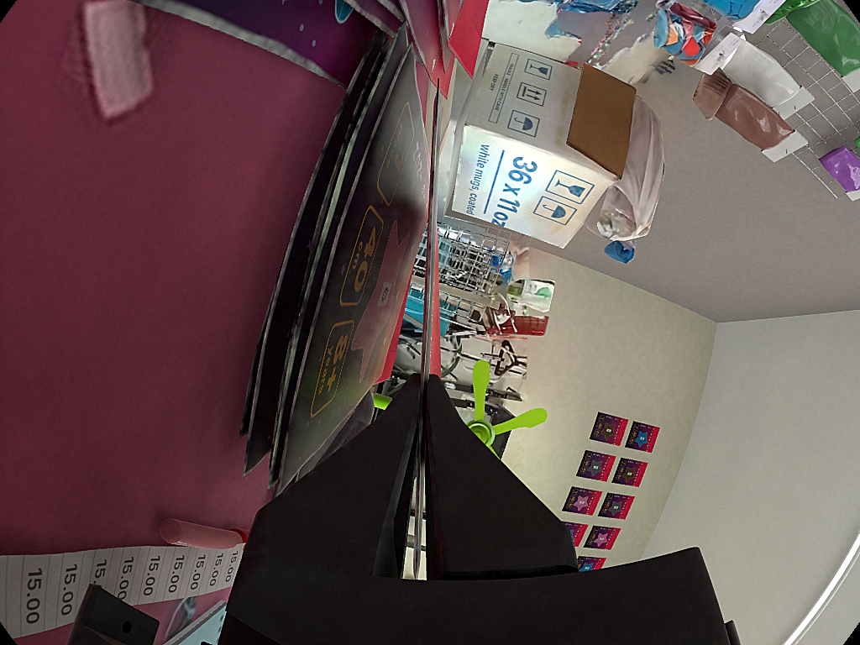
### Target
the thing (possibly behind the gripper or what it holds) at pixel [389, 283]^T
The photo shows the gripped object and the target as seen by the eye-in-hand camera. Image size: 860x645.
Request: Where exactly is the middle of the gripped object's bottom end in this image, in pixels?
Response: (427, 326)
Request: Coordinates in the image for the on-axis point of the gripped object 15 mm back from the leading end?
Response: (453, 327)
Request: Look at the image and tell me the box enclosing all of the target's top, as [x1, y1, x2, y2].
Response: [283, 46, 433, 497]
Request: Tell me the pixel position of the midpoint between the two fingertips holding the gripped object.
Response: (424, 388)
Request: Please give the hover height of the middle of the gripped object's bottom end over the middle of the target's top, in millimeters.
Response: 31 mm
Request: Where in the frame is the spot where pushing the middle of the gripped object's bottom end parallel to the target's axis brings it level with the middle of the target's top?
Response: (375, 310)
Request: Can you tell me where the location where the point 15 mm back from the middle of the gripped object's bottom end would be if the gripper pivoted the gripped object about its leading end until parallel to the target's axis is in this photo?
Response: (452, 334)
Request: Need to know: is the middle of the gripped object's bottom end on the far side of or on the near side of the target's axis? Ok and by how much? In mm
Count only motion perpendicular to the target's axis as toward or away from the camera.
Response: Unclear from this view: probably between 29 mm to the near side and 12 mm to the near side. I'd look again from closer, or from another side.
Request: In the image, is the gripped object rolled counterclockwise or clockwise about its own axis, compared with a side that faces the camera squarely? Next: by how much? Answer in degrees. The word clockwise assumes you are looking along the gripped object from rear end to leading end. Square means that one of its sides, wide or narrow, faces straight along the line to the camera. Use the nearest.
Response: counterclockwise, 4 deg
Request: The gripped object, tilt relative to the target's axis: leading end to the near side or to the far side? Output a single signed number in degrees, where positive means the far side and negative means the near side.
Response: -1
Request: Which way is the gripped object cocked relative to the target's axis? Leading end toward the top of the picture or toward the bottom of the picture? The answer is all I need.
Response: down
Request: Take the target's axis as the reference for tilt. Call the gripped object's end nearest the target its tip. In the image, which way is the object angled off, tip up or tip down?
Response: Tip down
